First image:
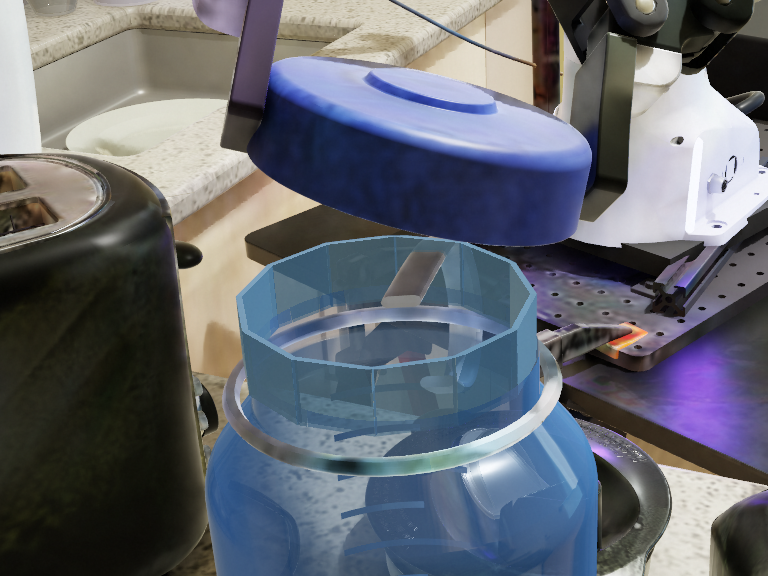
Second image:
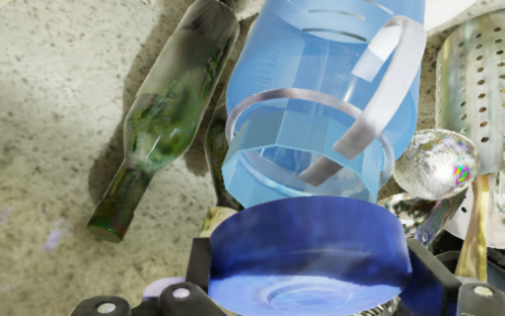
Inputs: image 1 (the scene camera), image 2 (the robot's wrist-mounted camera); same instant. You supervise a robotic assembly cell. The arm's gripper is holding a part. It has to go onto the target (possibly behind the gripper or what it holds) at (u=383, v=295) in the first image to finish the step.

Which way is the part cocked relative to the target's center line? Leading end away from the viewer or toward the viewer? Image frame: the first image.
toward

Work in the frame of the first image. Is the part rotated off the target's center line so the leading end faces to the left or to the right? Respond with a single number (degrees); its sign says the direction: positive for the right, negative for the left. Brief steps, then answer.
Leading end at [412, 188]
20 mm back along its center line: [434, 100]
If it were straight, that would be at [408, 100]
The difference has a component of 25.5 px to the right
At about 4.71 px/mm, that's 25.5 / 4.71 = 5.4 mm
Its tail end leans asin(5.4 / 20) = 16° that way, so its leading end points to the left
=> -16

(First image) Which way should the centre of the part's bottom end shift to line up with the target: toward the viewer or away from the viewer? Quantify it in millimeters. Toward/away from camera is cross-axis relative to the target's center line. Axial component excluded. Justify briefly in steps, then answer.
The first image: leading end at [412, 188], target at [383, 295]
The second image: leading end at [305, 241], target at [295, 193]
Let g be the gap along the axis, d the offset away from the first image's camera, and s the offset to the right in the first image
s ≈ 7.5 mm
In the first image it looks 23.1 mm out along the axis: 0.9 g + 0.44 d - 0.01 s = 23.1
In the second image it looks 17.1 mm out along the axis: 0.86 g - 0.5 d + 0.04 s = 17.1
Solving: g = 22.9 mm, d = 5.8 mm
=> toward, 5.8 mm

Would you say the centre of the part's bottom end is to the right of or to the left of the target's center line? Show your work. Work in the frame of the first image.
Leading end at [412, 188], target at [383, 295]
Gap along the axis ≈ 22.8 mm
Pushed straight on, it lands at [416, 282]
Its miss has a component of 33.4 px to the right
Scale that way ≈ 4.46 px/mm
Offset = 33.4 / 4.46 = 7.5 mm
=> right
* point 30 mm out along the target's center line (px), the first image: [376, 168]
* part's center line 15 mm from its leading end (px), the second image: [309, 279]
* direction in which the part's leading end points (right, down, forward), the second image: [-0.02, -0.80, 0.60]
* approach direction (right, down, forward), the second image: [0.26, -0.79, 0.55]
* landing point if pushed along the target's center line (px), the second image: [315, 191]

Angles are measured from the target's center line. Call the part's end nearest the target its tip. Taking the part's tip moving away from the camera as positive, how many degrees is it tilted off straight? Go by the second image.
2°
